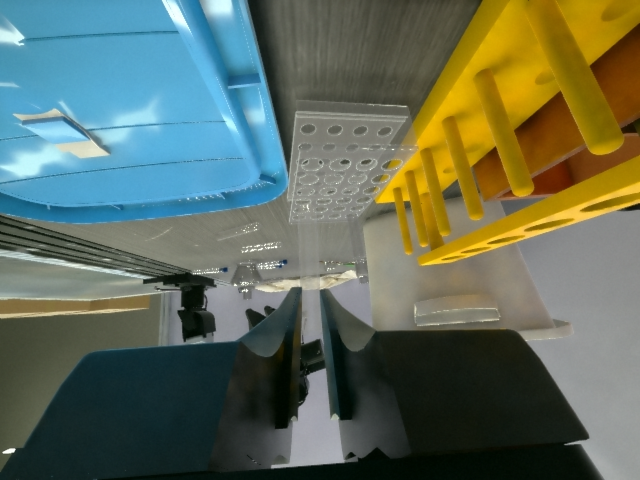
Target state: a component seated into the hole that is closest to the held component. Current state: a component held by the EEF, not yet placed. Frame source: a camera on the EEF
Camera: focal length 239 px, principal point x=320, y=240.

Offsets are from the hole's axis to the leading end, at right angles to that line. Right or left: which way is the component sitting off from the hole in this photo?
left
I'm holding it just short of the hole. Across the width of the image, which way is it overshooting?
To the left.
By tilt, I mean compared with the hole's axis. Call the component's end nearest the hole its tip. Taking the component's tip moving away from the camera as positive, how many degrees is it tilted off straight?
-10°
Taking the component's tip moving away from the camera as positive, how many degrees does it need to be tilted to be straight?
10°
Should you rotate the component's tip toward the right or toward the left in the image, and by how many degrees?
Toward the left, 4°
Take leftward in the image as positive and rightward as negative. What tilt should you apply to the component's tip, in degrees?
4°
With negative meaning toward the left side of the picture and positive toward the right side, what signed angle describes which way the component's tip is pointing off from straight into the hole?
+4°
